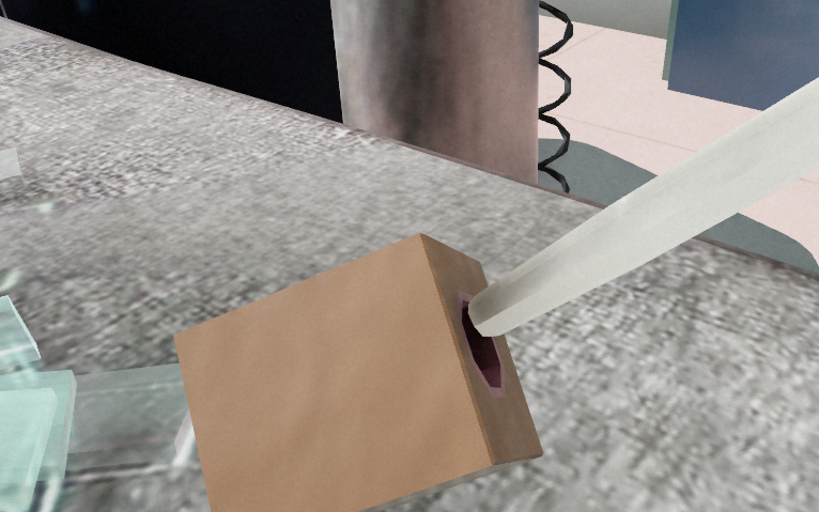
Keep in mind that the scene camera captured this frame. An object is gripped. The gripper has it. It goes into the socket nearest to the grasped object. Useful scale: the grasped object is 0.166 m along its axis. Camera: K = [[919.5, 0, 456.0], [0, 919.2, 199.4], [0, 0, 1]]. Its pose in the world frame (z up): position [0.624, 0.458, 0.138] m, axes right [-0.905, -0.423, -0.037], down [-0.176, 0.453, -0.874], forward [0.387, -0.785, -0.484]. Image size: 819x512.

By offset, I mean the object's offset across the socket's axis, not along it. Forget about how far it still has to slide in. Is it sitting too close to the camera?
Yes
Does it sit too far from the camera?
No.
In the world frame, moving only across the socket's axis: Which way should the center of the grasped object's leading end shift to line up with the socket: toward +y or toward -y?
-y
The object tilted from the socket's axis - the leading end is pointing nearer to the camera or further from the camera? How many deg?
6 deg further
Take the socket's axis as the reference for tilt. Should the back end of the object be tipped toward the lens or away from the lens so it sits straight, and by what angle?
Away from the lens, 6°
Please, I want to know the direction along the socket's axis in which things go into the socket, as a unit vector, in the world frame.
[0.83, 0.37, -0.41]
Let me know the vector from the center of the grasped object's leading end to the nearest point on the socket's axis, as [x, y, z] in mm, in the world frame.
[-1.6, -1.3, -4.4]
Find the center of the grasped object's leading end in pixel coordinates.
[478, 320]
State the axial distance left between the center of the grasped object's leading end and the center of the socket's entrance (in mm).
2
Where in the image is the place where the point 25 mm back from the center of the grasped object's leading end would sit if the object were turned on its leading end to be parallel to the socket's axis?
[624, 264]
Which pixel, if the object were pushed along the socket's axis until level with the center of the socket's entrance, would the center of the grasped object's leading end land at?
[469, 324]
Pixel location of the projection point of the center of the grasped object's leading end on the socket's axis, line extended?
[491, 340]
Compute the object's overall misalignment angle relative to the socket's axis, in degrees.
10
